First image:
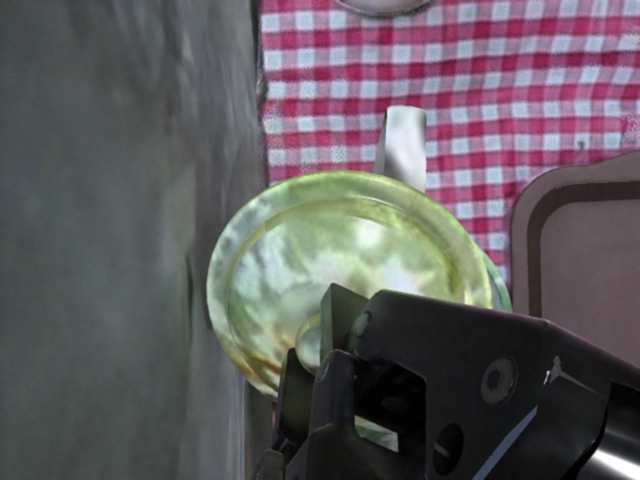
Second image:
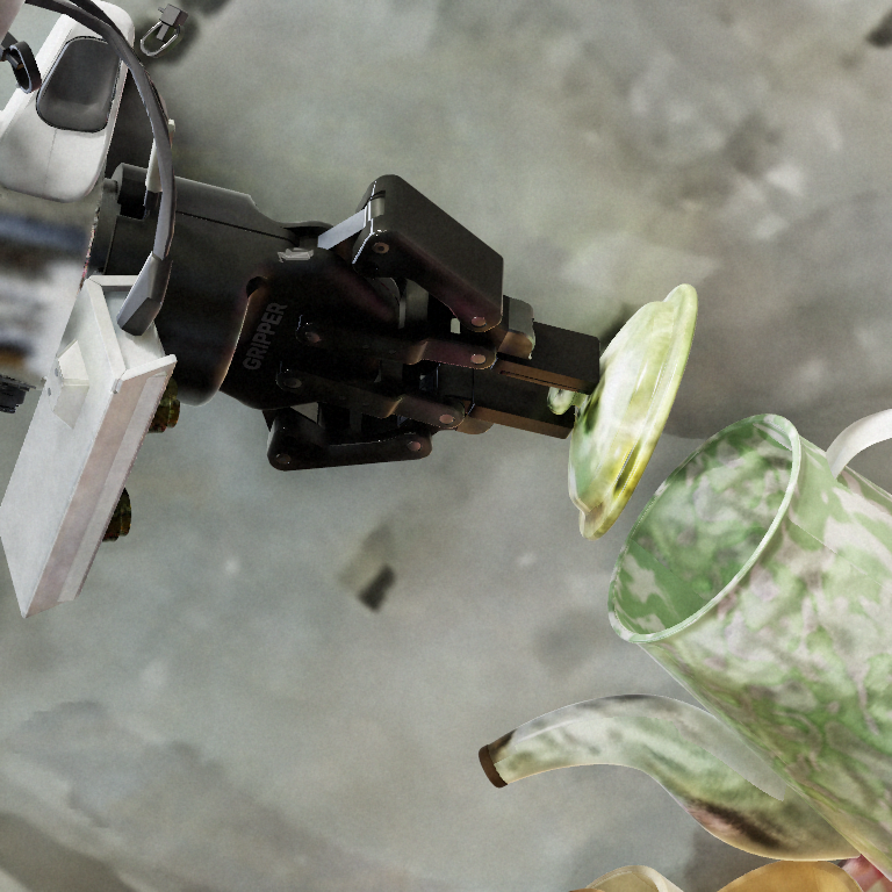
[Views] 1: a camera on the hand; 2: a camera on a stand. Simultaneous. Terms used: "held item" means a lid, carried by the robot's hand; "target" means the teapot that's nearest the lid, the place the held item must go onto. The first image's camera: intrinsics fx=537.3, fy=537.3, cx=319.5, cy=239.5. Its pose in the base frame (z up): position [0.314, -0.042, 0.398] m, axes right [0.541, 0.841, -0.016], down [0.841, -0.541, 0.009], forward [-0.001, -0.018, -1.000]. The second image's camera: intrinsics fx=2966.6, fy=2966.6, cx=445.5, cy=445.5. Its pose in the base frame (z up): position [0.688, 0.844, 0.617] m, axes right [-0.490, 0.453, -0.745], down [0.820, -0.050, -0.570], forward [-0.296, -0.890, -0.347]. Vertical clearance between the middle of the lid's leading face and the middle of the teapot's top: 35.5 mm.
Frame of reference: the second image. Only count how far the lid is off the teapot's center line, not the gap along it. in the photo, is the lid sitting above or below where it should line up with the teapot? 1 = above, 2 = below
1

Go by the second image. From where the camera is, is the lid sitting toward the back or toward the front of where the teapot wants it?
back

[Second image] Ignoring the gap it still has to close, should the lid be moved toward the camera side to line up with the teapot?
Yes

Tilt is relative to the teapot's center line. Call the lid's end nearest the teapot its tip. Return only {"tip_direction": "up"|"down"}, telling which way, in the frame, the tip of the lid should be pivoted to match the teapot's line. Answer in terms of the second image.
{"tip_direction": "down"}

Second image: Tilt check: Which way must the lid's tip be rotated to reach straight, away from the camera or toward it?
The tip must be rotated 13° away from the camera.

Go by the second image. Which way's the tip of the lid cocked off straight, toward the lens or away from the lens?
Toward
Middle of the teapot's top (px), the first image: [395, 326]
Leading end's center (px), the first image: [344, 304]
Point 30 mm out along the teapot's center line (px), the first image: [405, 341]
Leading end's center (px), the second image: [642, 414]
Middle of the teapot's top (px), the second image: [700, 525]
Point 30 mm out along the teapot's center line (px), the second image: [638, 476]
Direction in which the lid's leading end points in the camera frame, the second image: [0.92, 0.37, 0.12]
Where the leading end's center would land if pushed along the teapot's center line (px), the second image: [715, 471]
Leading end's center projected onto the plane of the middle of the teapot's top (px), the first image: [342, 293]

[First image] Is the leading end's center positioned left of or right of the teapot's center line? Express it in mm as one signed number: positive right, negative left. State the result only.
-22.0

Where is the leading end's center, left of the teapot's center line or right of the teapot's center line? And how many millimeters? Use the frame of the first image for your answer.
Left, 22.0 mm
